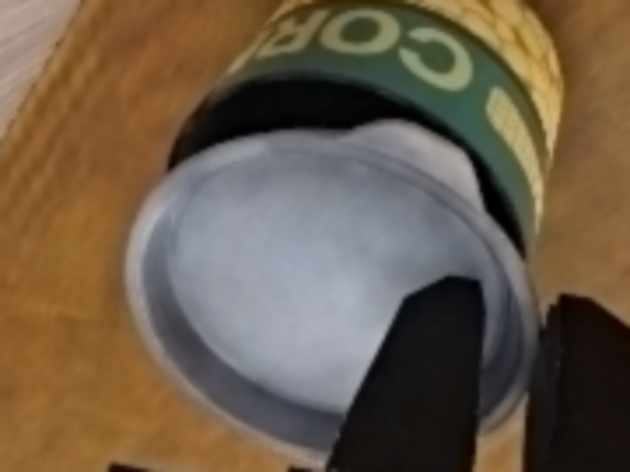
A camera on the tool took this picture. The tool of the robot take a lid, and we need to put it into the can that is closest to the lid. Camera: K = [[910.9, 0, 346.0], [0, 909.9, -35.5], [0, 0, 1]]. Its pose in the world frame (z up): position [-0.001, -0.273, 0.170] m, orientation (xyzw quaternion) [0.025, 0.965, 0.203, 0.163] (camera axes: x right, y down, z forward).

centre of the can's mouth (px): [336, 237]
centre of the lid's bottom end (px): [334, 279]
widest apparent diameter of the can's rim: 370 px
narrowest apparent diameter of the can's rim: 270 px
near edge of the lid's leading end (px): [397, 144]
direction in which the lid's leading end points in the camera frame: [0.20, -0.39, 0.90]
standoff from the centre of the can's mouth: 6.3 mm
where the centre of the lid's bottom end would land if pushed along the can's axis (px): [346, 253]
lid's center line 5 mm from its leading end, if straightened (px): [325, 301]
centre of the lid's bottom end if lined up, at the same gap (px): [324, 262]
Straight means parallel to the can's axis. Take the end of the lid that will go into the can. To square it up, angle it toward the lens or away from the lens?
Toward the lens
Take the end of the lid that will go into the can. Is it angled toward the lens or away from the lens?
Away from the lens
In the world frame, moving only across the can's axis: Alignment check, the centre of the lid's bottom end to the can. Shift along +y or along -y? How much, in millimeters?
3.3 mm -y
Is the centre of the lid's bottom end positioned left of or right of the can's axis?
right
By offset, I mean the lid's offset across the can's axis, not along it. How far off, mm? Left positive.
-2.7 mm
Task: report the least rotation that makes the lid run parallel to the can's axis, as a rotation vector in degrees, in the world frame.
[0, 6, 0]
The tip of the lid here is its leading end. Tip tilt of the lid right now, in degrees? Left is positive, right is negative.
+5°
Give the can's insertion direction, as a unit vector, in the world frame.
[0.00, 0.00, -1.00]
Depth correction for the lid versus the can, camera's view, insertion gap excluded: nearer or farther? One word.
nearer
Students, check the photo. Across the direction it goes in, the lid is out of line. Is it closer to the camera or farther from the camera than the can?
Farther
